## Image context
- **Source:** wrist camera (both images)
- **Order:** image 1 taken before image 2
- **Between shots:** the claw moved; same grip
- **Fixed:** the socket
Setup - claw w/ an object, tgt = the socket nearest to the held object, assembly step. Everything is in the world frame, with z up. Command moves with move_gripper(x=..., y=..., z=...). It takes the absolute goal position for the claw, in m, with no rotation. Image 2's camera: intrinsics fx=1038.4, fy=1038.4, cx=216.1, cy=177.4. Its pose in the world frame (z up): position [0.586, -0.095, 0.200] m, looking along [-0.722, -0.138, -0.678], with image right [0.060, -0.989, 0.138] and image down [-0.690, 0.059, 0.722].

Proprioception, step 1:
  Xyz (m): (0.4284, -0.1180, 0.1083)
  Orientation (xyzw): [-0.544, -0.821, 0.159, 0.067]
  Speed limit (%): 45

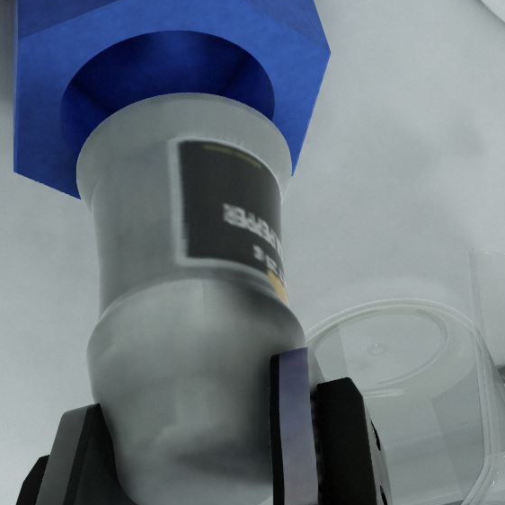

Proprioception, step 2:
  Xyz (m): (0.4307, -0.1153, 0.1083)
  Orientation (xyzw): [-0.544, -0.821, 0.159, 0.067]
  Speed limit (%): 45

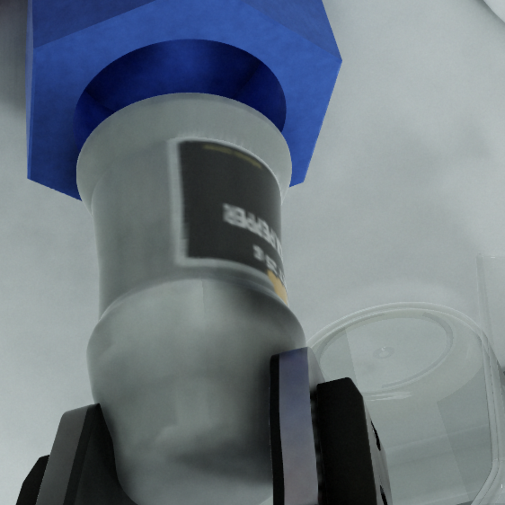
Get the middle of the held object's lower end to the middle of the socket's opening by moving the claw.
move_gripper(x=0.4354, y=-0.1154, z=0.0993)
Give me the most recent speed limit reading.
45%
